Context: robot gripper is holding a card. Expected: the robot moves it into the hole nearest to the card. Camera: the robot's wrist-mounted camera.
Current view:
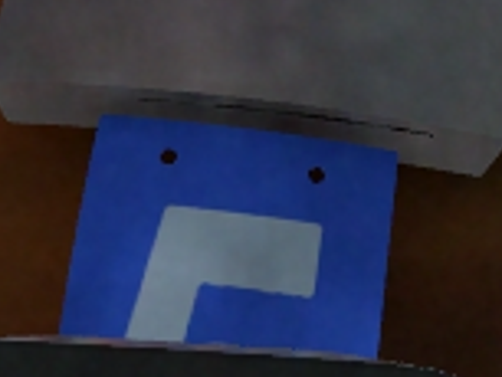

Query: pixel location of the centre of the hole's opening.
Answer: (282, 112)

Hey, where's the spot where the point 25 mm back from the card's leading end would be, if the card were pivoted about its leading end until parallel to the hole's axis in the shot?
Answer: (236, 214)

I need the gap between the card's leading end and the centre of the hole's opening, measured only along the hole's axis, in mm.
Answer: 4

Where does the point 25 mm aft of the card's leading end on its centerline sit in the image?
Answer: (237, 214)

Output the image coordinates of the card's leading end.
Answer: (248, 125)

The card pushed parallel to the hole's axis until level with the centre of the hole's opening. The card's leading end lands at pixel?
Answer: (249, 112)
